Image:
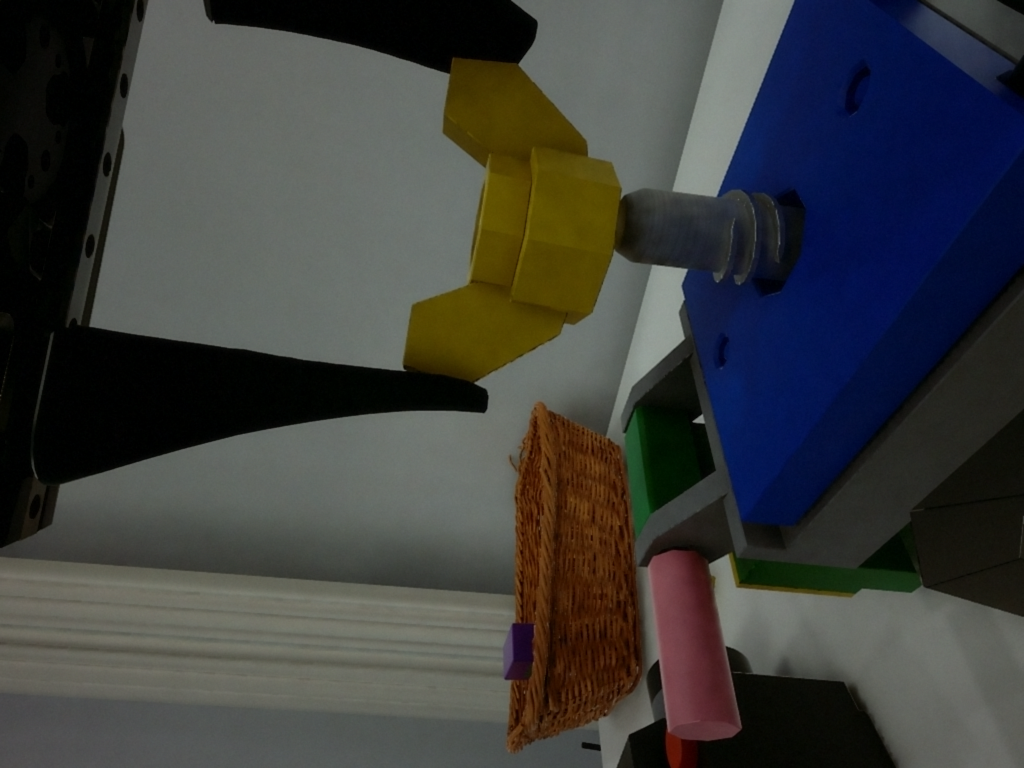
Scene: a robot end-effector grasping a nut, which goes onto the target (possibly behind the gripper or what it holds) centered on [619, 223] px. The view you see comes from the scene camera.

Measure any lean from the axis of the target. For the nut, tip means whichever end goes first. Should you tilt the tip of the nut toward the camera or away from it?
toward
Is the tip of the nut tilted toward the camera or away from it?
away
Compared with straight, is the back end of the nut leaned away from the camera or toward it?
Toward the camera
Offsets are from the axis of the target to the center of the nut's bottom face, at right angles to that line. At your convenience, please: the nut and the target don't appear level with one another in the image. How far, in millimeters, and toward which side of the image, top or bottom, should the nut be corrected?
Toward the top, 5.7 mm
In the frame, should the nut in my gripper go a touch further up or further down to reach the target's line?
up
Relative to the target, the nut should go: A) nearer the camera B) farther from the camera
A
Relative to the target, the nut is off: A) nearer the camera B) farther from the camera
B
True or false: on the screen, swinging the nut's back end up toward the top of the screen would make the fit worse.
True
